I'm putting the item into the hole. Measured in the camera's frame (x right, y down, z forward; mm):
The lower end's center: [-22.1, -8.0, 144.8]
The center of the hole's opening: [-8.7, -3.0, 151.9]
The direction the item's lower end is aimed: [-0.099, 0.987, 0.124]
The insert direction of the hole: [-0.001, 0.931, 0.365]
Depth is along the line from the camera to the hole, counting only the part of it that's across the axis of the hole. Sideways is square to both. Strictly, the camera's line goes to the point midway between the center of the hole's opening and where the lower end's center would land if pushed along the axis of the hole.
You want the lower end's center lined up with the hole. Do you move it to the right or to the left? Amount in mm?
Right, 13.9 mm
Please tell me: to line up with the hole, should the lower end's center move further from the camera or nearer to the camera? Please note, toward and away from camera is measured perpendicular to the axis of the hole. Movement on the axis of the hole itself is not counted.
Further
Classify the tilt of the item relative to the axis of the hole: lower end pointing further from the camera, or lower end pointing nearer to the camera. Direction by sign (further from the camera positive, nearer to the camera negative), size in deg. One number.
-14
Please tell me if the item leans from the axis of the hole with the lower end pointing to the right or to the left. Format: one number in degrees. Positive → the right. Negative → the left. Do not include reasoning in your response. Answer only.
-7
